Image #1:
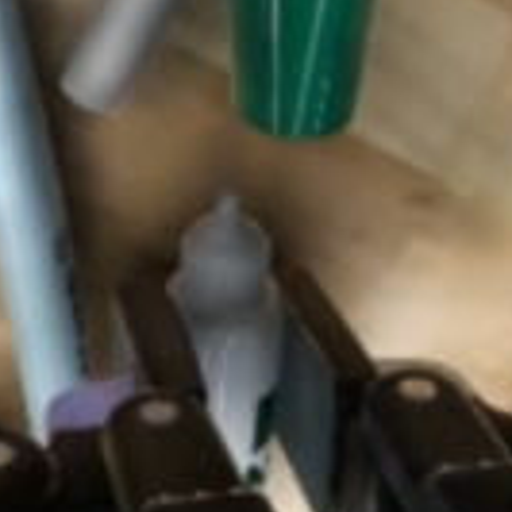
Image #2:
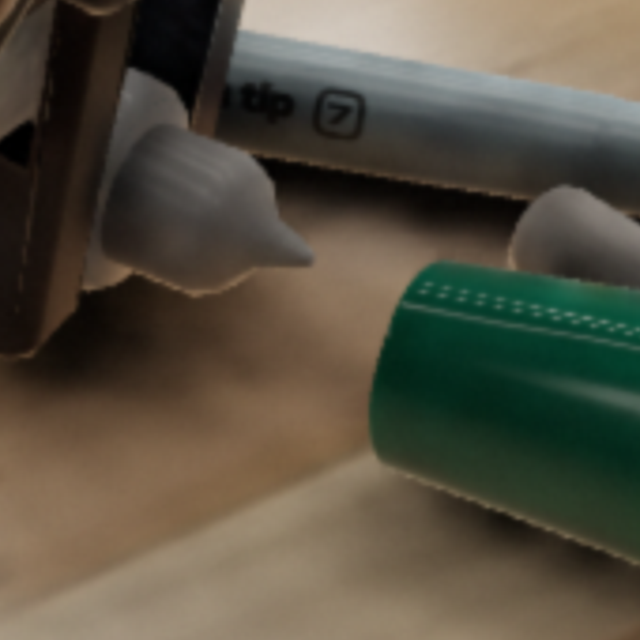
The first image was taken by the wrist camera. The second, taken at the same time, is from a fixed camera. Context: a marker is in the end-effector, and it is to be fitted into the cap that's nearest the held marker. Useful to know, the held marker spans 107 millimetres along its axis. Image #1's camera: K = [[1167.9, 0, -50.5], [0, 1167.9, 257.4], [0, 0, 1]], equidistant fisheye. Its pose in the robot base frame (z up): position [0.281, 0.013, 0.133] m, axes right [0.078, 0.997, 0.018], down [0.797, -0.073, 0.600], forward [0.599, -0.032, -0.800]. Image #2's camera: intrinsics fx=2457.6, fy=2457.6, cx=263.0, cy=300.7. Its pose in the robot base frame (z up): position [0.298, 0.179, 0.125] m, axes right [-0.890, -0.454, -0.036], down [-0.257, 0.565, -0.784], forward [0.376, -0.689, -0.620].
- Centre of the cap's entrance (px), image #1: (294, 107)
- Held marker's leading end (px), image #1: (229, 190)
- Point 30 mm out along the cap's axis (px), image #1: (275, 295)
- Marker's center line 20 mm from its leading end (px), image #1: (219, 321)
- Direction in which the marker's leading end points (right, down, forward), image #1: [-0.05, -0.87, -0.49]
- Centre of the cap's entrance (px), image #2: (412, 362)
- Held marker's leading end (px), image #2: (313, 261)
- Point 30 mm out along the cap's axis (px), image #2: (57, 258)
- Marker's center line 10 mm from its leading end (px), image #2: (200, 213)
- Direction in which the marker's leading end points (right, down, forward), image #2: [0.87, 0.38, -0.31]
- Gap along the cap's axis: 11.8 mm
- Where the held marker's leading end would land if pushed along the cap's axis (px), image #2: (455, 300)
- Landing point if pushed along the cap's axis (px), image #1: (234, 111)

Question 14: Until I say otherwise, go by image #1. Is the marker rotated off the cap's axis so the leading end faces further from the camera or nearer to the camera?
Further

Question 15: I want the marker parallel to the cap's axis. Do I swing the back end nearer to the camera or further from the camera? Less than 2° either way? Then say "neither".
Further

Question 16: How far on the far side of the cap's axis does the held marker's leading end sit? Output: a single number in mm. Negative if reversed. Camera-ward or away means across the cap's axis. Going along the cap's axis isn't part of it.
-2.2

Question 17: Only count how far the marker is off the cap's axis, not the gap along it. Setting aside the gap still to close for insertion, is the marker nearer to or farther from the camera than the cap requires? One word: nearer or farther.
nearer

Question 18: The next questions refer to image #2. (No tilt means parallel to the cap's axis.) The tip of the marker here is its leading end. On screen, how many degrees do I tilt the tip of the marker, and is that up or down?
7°, up

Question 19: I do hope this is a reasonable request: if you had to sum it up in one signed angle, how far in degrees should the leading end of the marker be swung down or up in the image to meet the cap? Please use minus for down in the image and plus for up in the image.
+7°
